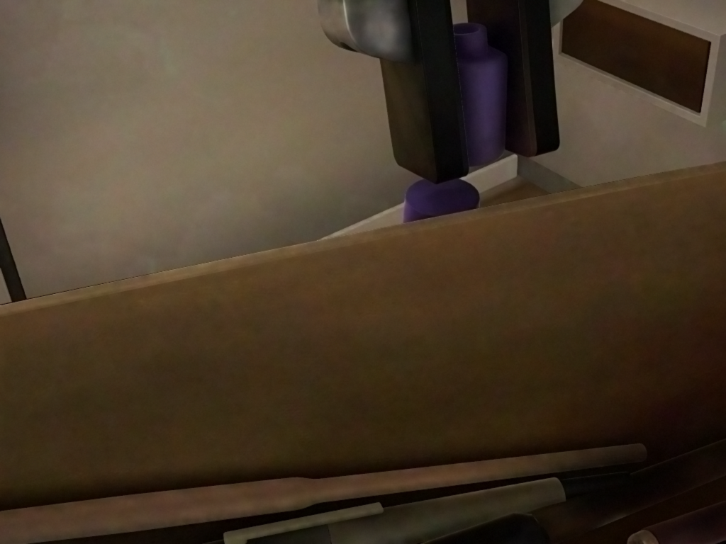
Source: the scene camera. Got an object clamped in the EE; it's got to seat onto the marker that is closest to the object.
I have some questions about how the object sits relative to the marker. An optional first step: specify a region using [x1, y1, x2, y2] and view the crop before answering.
[310, 0, 600, 290]
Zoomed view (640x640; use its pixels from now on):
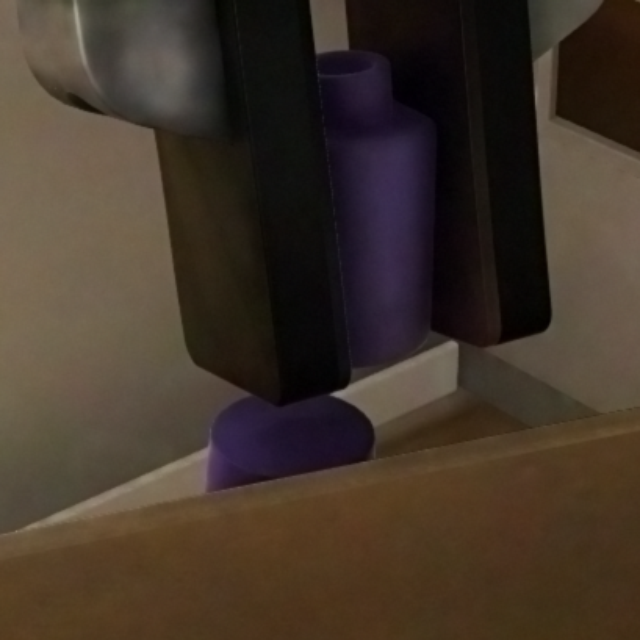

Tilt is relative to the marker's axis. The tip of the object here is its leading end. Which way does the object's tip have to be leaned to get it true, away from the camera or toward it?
Away

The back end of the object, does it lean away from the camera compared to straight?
Yes

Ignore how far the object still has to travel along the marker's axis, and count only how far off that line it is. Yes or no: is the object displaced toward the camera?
No

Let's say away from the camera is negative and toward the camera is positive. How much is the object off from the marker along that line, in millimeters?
-5.2 mm

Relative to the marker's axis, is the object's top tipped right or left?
left

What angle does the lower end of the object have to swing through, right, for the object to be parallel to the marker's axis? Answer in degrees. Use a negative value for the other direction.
-5
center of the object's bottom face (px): [346, 337]
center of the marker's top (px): [292, 431]
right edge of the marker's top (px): [376, 435]
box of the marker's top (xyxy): [210, 387, 376, 478]
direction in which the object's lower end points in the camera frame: [0.09, 0.86, 0.50]
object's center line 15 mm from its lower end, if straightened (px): [354, 192]
